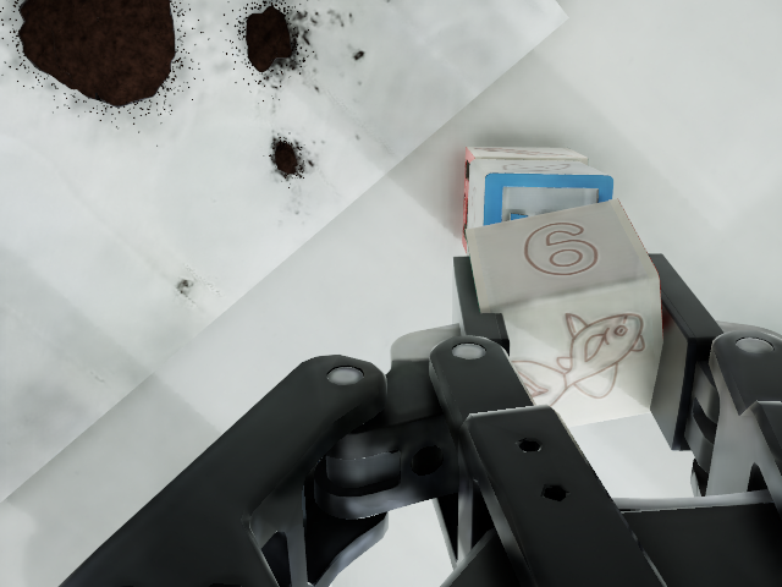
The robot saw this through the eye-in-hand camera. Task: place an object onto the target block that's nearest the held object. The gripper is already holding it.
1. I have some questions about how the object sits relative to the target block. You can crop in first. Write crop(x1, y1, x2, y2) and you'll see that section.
crop(370, 180, 680, 490)
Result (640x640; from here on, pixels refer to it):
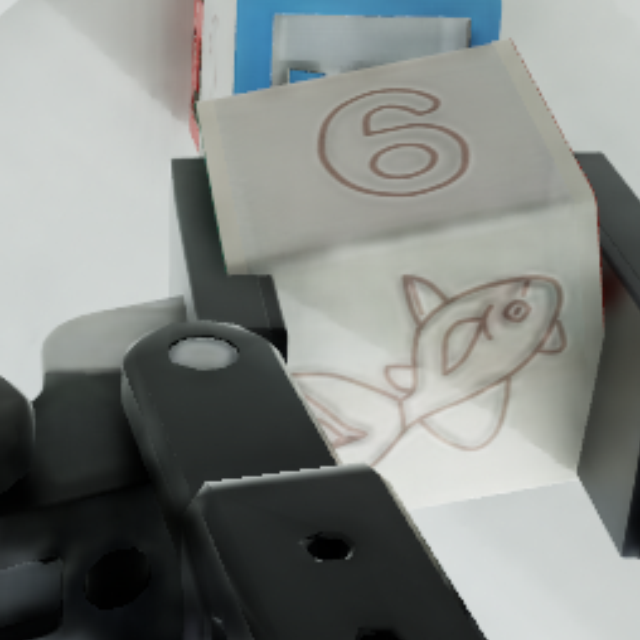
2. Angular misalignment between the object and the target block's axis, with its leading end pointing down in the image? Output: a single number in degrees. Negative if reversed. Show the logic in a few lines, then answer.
Leading end at x=368, y=198
20 mm back along its center line: x=407, y=313
If it were straight, that would be at x=412, y=253
The difference has a component of 62.6 px down in the image
At about 10.82 px/mm, that's 62.6 / 10.82 = 5.8 mm
Its rear end leans asin(5.8 / 20) = 17° that way, so its leading end points up in the image
=> -17
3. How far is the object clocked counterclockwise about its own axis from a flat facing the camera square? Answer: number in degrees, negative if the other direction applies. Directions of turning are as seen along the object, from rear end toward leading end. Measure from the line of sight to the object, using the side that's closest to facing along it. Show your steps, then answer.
Across its leading end, its midline runs from x=219, y=227 to x=520, y=168
Square to the camera, that would run from x=224, y=245 to x=517, y=149
So it's rolled about 9° clockwise
=> -9
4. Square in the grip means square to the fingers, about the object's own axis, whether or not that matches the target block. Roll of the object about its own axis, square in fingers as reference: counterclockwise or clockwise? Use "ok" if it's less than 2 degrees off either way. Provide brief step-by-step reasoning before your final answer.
Across its leading end, its midline runs from x=219, y=227 to x=520, y=168
Square in the fingers, that would run from x=217, y=201 to x=519, y=194
So it's rolled about 11° counterclockwise
=> counterclockwise
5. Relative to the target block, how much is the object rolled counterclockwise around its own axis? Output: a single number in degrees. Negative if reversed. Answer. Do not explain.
14
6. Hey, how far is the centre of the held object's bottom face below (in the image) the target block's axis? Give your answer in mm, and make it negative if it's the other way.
2.7
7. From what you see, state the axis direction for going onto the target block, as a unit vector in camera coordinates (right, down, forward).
[-0.01, -0.26, 0.96]
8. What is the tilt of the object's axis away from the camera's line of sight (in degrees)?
33 degrees
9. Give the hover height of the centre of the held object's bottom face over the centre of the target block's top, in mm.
26.5 mm
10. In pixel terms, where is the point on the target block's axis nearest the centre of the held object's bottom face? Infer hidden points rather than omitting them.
x=413, y=171
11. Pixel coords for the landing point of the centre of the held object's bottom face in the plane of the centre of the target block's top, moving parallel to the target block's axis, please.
x=323, y=141
